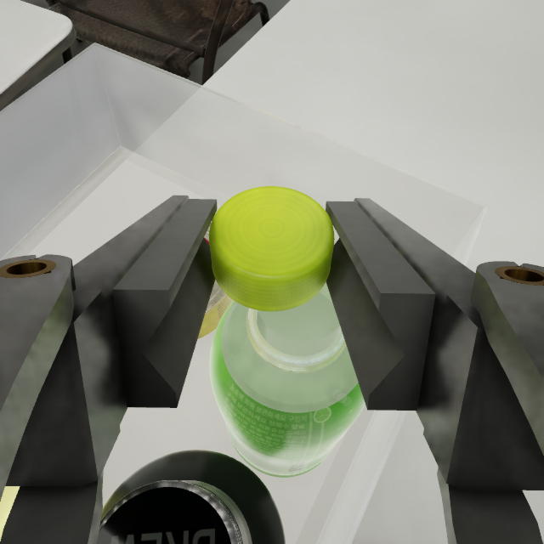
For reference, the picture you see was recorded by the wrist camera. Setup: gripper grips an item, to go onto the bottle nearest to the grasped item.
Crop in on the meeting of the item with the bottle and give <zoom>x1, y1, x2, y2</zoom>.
<zoom>140, 160, 440, 460</zoom>
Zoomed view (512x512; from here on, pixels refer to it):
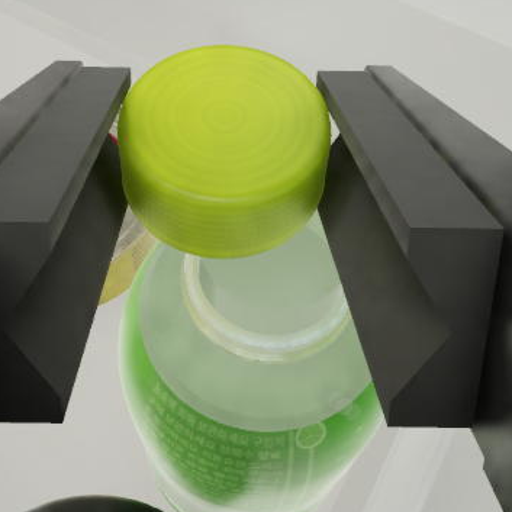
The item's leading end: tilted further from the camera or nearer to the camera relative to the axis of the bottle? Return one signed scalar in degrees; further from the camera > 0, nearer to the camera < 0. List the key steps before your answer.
If it were straight, the item would be seen about 31° from end-on
It's seen about 37° from end-on
Its tail end leans 37 - 31 = 6° further from the camera, so its leading end points nearer to the camera
Final answer: -6
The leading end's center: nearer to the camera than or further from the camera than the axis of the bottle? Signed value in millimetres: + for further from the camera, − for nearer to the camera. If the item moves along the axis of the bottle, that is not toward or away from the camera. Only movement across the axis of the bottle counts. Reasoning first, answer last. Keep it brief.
Leading end at (223, 171), bottle at (276, 234)
Gap along the axis ≈ 10.9 mm
Pushed straight on, it lands at (222, 206)
Its miss has a component of 23.2 px further from the camera
Scale that way ≈ 5.45 px/mm
Offset = 23.2 / 5.45 = 4.3 mm
Final answer: +4.3
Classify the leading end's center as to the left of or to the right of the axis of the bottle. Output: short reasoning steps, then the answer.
Leading end at (223, 171), bottle at (276, 234)
Gap along the axis ≈ 10.9 mm
Pushed straight on, it lands at (222, 206)
Its miss has a component of 56.1 px to the left
Scale that way ≈ 6.16 px/mm
Offset = 56.1 / 6.16 = 9.1 mm
Final answer: Left
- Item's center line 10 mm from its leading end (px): (224, 129)
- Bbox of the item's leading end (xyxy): [122, 97, 324, 258]
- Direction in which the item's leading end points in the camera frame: [-0.01, 0.57, 0.82]
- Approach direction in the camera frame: [-0.02, 0.50, 0.87]
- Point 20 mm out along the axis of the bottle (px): (287, 169)
